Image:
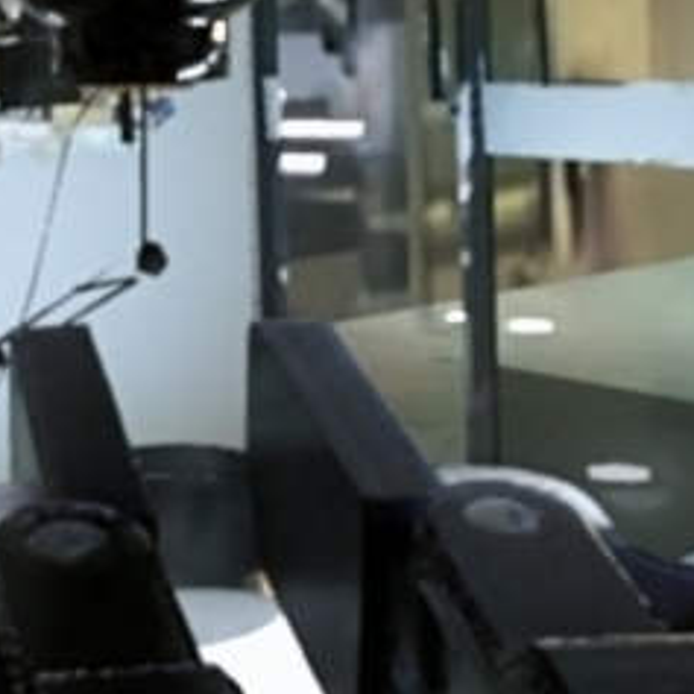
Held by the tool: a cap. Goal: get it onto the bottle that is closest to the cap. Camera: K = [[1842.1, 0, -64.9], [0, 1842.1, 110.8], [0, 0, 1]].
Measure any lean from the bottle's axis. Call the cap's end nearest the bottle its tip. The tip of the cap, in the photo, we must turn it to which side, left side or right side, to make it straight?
right
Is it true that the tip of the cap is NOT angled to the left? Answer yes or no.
no
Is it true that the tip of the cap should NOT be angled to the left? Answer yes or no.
yes
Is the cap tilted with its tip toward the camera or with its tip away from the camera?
It's tilted 35.1° with its tip away from the camera.
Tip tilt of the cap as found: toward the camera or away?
As found, the tip is tilted 35.1° away from the camera.
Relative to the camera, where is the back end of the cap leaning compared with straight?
Toward the camera
